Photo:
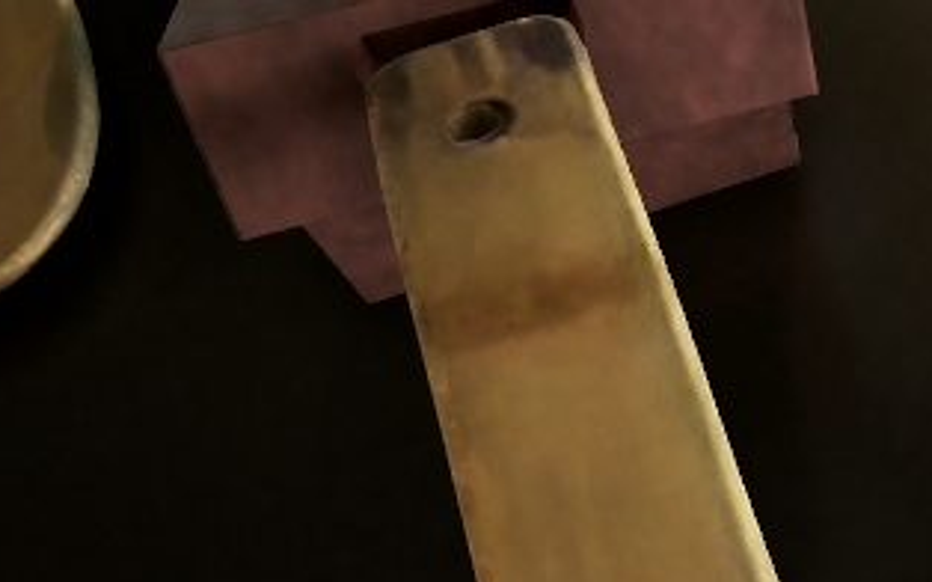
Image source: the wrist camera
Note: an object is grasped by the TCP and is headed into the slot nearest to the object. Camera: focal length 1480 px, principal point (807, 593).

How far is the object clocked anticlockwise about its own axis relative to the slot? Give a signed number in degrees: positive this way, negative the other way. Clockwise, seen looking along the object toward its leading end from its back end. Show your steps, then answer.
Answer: Across its leading end, its midline runs from (385, 77) to (556, 26)
Matched to the slot, that would run from (384, 74) to (557, 29)
So it's rolled about 3° anticlockwise
So: 3
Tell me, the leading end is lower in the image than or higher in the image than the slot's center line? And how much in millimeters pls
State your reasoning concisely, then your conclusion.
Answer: Leading end at (471, 52), slot at (470, 49)
Gap along the axis ≈ 2.9 mm
Pushed straight in, it lands at (470, 45)
Its miss has a component of 4.1 px toward the top of the picture
Scale that way ≈ 8.96 px/mm
Offset = 4.1 / 8.96 = 0.5 mm
So: 0.5 mm higher
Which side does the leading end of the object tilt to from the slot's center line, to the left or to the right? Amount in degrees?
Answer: 4° left
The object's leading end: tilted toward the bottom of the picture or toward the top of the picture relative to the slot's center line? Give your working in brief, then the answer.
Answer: Leading end at (471, 52)
50 mm back along its center line: (556, 351)
If it were straight, that would be at (498, 208)
The difference has a component of 158.6 px toward the bottom of the picture
At about 10.34 px/mm, that's 158.6 / 10.34 = 15.3 mm
Its back end leans asin(15.3 / 50) = 18° that way, so its leading end points toward the top of the picture
So: Up
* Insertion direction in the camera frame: [-0.23, -0.56, 0.79]
